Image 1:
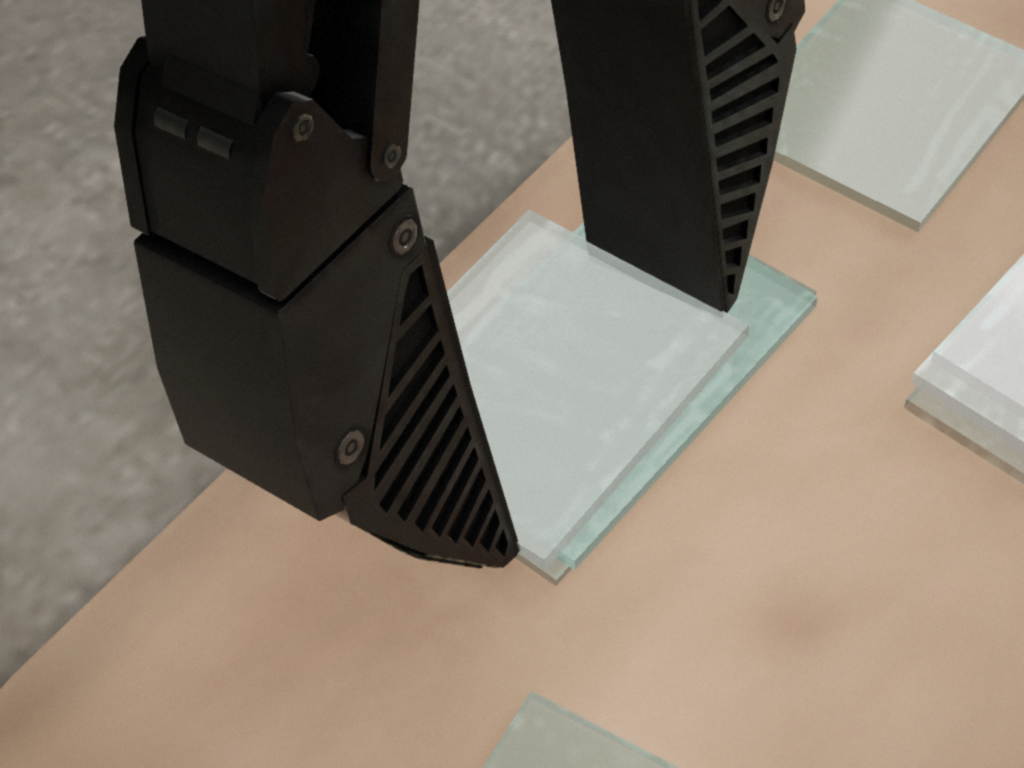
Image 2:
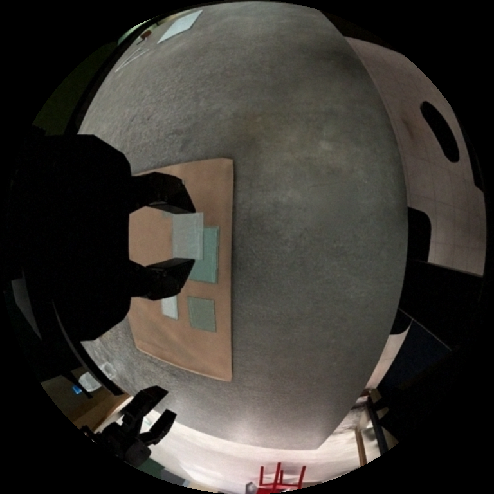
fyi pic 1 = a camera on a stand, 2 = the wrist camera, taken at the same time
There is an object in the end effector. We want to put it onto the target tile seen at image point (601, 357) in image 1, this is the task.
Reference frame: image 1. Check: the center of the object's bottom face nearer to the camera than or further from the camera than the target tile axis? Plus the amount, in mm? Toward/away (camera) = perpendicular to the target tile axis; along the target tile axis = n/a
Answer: nearer, 24 mm
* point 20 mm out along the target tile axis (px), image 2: (193, 256)
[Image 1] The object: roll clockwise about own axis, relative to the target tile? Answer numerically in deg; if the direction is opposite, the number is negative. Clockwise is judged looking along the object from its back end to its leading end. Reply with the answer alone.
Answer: -2
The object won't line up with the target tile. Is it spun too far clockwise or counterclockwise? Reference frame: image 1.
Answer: It's spun 2° too far counterclockwise.
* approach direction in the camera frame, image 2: [0.24, -0.06, 0.97]
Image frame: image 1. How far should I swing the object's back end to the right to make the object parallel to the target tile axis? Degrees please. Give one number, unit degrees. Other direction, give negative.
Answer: 3
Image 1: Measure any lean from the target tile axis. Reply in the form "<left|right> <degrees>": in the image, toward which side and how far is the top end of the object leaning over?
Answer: left 3
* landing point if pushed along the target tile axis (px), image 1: (538, 468)
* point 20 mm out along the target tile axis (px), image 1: (603, 287)
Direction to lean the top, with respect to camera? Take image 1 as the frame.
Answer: Toward the camera.
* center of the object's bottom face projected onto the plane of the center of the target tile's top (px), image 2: (197, 235)
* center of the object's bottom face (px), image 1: (537, 383)
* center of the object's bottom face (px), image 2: (187, 236)
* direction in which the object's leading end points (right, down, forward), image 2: [0.18, -0.07, 0.98]
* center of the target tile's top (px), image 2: (201, 255)
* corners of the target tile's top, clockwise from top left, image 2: (187, 227), (217, 228), (215, 283), (187, 278)
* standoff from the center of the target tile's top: 25 mm
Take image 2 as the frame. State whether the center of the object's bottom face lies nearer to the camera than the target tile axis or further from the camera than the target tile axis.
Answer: further
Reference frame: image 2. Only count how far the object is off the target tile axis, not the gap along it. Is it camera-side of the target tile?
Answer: No.
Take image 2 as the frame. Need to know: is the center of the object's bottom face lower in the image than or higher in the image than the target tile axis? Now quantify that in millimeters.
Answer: higher, 26 mm
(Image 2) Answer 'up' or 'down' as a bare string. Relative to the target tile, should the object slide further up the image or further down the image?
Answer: down
